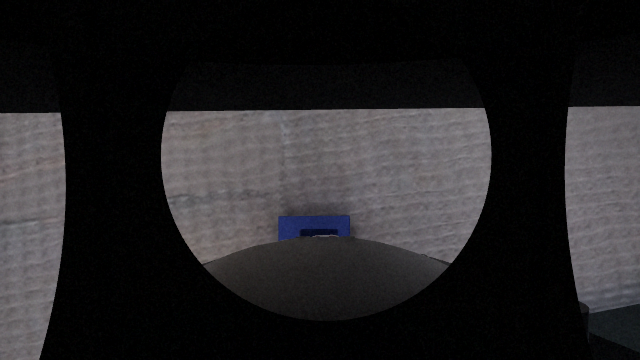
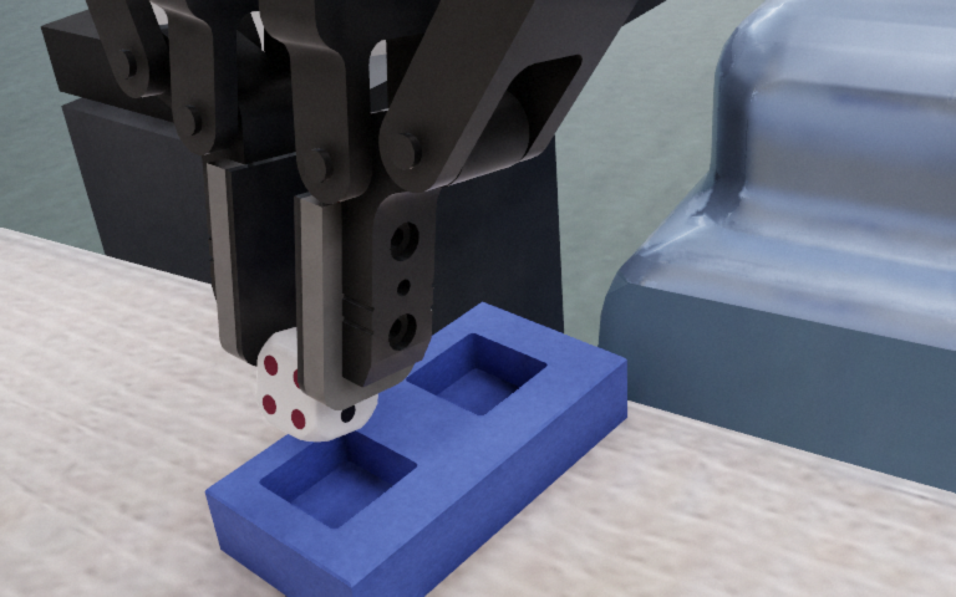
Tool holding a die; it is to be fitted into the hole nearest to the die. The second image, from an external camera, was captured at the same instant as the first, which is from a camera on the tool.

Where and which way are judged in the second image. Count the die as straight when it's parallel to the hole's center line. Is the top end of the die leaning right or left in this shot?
Right.
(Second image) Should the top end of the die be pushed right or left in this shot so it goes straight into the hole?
Left.
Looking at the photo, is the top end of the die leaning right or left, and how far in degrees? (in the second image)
Right, 13°
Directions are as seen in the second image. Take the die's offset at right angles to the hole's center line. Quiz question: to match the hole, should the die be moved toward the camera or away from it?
Toward it
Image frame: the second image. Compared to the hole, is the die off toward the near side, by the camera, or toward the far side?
Toward the far side, 2.6 mm.
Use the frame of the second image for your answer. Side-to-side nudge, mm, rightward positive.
2.2 mm
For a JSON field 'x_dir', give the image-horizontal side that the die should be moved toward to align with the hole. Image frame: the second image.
right
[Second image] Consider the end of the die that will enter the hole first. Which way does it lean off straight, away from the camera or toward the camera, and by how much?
Toward the camera, 10°
